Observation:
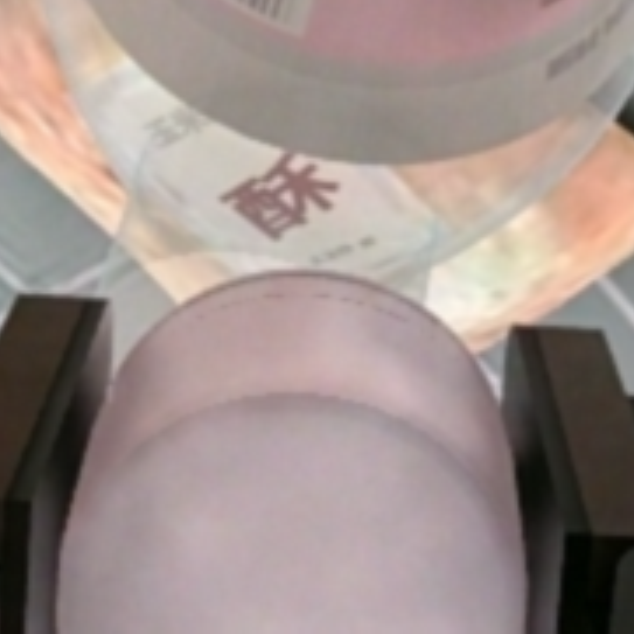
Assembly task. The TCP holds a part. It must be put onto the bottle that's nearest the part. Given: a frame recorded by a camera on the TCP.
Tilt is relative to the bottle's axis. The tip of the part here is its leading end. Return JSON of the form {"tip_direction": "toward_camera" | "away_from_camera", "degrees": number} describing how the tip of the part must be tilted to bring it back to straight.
{"tip_direction": "toward_camera", "degrees": 22}
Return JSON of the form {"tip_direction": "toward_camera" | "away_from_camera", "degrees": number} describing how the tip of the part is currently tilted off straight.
{"tip_direction": "away_from_camera", "degrees": 22}
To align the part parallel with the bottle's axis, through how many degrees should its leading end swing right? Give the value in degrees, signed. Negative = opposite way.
3
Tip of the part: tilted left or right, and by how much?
Left by 3°
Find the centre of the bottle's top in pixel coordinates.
(243, 379)
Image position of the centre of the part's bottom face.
(300, 462)
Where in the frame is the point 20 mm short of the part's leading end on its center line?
(291, 604)
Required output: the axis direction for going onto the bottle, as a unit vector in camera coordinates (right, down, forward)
[0.12, -0.52, 0.85]
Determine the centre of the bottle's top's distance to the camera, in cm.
16.4 cm
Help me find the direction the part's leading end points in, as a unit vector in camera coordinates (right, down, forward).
[-0.02, -0.18, 0.98]
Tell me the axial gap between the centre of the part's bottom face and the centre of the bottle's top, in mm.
7 mm
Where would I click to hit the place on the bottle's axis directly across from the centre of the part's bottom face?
(225, 448)
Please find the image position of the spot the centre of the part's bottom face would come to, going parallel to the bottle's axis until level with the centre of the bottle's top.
(315, 393)
